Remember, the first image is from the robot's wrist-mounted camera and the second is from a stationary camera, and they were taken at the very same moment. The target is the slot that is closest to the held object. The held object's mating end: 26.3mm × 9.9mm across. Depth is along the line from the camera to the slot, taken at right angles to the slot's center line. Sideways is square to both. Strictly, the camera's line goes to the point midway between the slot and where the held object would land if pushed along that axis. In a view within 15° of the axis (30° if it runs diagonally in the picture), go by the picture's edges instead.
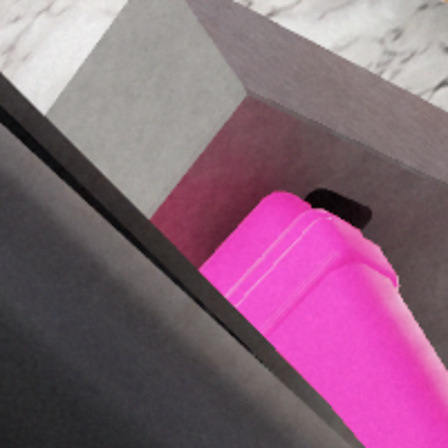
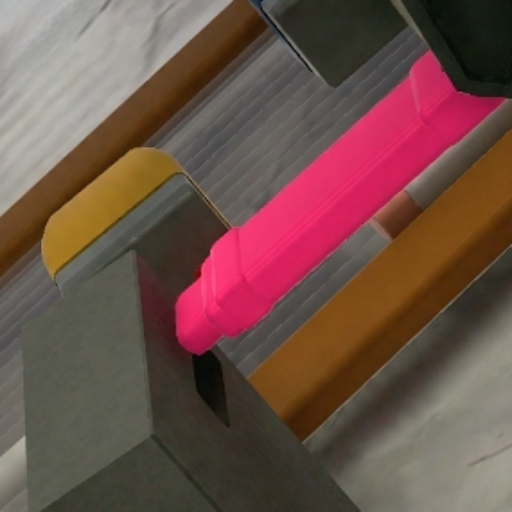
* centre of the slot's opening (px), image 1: (277, 281)

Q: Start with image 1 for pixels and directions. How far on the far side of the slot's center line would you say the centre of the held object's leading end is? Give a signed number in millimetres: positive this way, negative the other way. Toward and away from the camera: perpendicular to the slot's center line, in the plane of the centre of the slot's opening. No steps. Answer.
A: -9.9
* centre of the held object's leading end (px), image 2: (183, 332)

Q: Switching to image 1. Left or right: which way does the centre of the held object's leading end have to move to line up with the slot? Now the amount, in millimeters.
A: right, 1.6 mm

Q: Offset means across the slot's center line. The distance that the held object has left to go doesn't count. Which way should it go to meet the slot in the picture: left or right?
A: Right
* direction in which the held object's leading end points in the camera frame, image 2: [-0.72, 0.64, 0.26]
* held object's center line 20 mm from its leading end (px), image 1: (296, 358)
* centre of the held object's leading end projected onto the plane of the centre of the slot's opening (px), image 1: (236, 241)
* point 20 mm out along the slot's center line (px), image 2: (292, 320)
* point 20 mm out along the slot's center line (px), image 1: (349, 399)

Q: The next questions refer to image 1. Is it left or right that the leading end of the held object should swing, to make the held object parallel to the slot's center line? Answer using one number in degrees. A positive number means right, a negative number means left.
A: -2.7

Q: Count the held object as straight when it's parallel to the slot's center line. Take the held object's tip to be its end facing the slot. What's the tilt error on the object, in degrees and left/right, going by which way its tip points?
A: 2.7° right

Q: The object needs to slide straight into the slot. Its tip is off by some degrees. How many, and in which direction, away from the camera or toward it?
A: 7.0 degrees, away from the camera.
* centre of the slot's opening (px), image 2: (209, 377)
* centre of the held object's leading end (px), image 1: (240, 247)

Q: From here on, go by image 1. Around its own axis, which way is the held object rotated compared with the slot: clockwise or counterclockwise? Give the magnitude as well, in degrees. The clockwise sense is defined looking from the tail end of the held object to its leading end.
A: clockwise, 4.4°

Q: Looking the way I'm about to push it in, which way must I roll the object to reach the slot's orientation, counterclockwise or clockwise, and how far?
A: Counterclockwise, 4.4°.
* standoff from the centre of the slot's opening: 1.1 mm
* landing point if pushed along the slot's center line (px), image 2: (178, 335)
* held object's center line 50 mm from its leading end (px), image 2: (372, 162)
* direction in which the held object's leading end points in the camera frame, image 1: [-0.26, -0.56, 0.79]

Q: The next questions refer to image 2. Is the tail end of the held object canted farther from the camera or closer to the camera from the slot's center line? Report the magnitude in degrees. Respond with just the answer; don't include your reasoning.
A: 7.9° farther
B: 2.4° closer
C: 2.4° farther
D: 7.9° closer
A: B
